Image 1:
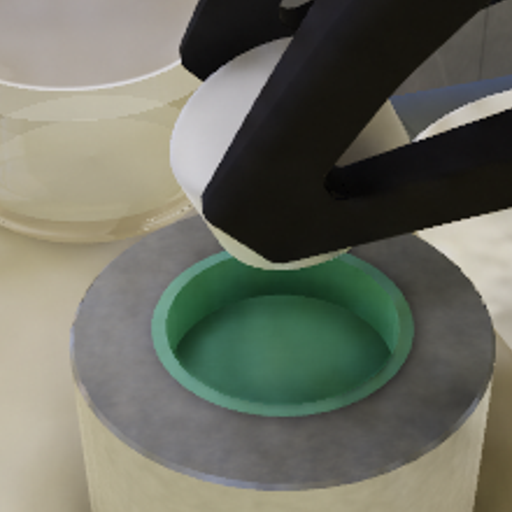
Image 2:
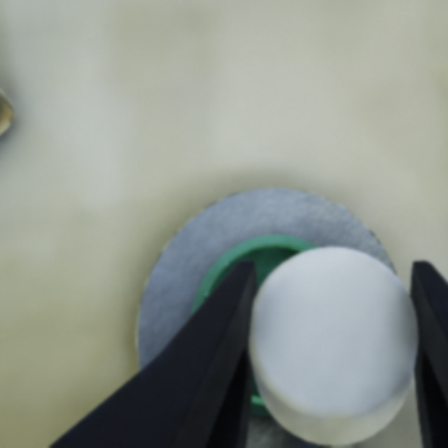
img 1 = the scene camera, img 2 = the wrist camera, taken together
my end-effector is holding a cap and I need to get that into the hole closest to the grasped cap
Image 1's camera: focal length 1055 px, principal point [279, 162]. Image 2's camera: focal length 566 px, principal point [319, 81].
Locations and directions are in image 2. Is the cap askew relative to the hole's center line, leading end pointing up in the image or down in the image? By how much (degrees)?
25 degrees down
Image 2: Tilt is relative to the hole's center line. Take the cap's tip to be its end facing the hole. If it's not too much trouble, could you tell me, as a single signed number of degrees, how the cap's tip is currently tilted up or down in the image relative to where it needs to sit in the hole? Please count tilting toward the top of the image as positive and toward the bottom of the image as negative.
-25°
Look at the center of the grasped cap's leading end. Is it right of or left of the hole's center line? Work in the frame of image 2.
right
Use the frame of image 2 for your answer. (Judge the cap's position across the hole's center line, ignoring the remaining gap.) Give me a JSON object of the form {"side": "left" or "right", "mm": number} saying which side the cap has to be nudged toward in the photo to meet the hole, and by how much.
{"side": "left", "mm": 10}
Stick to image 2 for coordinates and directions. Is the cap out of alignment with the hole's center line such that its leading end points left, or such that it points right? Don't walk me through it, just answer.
right
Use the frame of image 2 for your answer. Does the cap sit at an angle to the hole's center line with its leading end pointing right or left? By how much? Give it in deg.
9 degrees right
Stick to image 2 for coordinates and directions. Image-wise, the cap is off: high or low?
Low
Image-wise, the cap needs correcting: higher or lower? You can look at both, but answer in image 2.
Higher
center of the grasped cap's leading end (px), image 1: [309, 181]
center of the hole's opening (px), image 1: [282, 320]
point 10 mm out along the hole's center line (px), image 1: [282, 263]
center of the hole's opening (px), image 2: [275, 320]
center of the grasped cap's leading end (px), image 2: [333, 354]
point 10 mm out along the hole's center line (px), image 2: [278, 322]
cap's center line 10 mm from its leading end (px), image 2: [332, 333]
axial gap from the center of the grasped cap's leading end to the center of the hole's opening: 1.6 cm
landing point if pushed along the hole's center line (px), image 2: [321, 347]
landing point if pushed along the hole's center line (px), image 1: [307, 272]
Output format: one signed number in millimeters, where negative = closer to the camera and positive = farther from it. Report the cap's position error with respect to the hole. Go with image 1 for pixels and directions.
11
